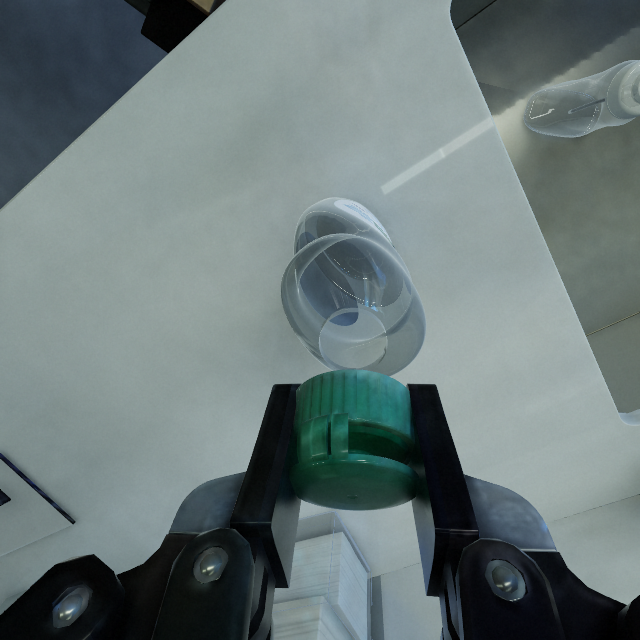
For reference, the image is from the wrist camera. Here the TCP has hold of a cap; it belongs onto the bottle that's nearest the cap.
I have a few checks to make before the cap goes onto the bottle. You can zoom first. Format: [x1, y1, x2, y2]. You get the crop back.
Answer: [220, 240, 510, 530]
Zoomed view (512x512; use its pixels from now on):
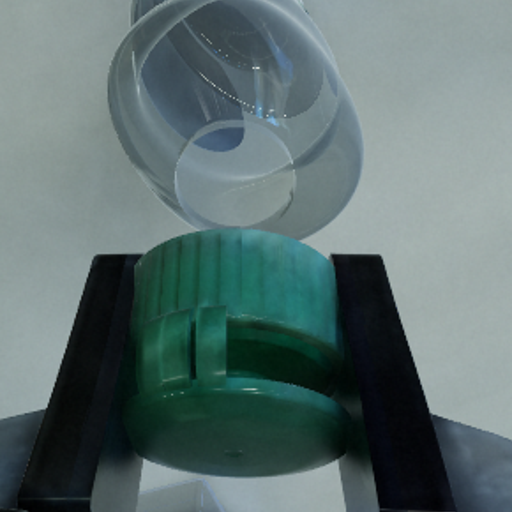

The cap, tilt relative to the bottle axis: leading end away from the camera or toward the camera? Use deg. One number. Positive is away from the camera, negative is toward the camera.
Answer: -24
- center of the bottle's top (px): (234, 174)
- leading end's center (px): (233, 289)
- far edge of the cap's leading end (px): (231, 339)
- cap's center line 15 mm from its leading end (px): (233, 394)
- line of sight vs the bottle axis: 25°
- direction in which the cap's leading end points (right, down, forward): [0.06, -0.72, 0.69]
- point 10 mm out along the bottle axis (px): (234, 197)
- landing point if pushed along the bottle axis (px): (235, 174)
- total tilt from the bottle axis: 24°
